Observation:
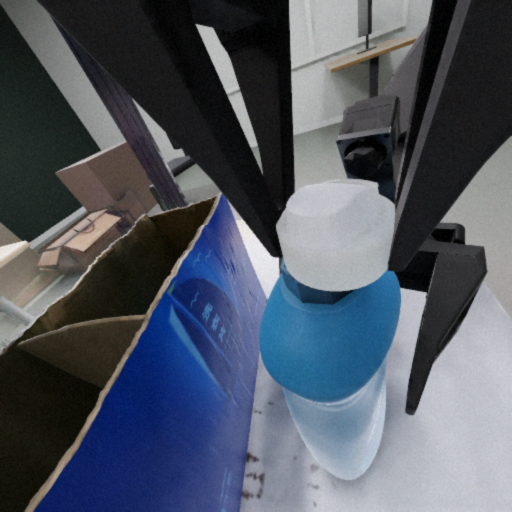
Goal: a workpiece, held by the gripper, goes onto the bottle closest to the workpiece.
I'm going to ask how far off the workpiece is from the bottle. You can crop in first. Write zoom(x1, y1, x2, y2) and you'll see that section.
zoom(250, 120, 460, 330)
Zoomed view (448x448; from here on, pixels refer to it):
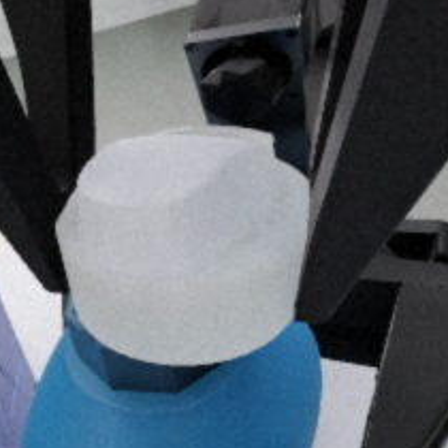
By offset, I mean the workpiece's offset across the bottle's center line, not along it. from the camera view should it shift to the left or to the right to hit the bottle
to the left
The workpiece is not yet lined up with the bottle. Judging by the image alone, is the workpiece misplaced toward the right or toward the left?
Toward the right
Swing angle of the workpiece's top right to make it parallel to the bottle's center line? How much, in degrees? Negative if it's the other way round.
-4
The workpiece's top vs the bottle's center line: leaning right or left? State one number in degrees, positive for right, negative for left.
4
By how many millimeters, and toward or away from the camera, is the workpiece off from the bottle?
4 mm toward the camera.
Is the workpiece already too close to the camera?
Yes
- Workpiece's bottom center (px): [177, 283]
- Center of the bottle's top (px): [142, 292]
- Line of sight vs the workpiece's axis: 49 degrees
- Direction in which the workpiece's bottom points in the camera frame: [0.24, 0.74, 0.63]
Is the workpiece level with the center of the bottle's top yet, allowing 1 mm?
No
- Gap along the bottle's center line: 4 mm
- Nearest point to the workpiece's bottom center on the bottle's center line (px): [139, 272]
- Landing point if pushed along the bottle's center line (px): [180, 303]
